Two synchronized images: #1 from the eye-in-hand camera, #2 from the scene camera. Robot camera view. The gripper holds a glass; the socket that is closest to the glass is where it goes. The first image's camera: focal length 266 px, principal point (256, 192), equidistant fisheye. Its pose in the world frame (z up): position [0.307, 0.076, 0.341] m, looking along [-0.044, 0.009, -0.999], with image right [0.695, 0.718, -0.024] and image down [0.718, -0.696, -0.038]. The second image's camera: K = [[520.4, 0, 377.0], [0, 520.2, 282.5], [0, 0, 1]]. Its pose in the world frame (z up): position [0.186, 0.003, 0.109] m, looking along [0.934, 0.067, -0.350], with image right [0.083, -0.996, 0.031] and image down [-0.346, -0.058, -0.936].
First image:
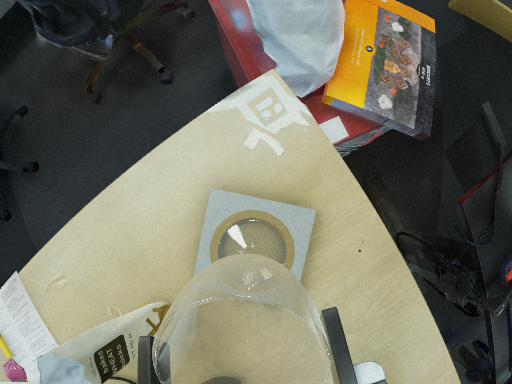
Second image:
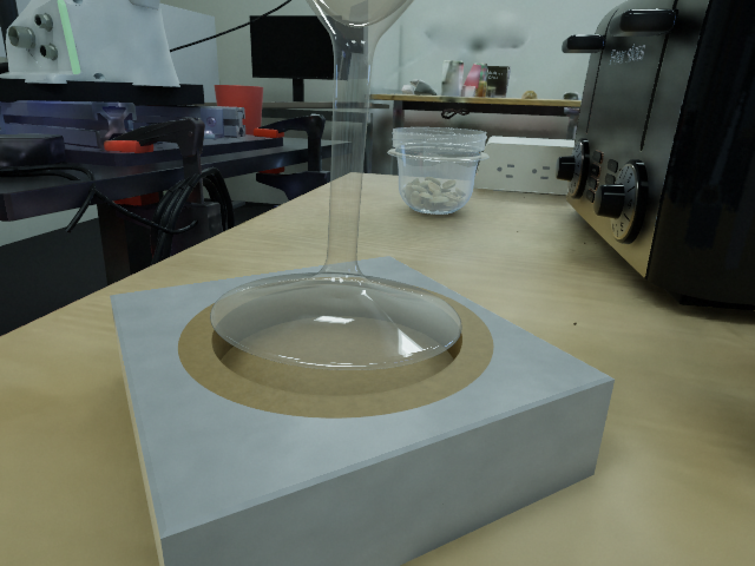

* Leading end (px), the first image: (251, 253)
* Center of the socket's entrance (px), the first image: (251, 252)
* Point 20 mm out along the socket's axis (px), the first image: (251, 256)
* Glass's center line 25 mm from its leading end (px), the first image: (251, 259)
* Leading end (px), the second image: (338, 314)
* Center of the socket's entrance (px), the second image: (339, 328)
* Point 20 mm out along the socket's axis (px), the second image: (339, 271)
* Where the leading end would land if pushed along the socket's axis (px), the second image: (338, 328)
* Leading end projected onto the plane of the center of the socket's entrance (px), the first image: (252, 252)
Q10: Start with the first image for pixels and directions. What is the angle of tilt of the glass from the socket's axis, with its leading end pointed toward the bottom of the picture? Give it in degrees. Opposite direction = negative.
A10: -4
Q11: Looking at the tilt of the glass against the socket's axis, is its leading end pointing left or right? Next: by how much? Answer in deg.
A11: 1° left
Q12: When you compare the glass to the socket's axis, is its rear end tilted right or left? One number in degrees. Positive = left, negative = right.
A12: -1
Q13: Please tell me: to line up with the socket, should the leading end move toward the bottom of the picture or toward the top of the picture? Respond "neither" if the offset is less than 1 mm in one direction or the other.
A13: neither
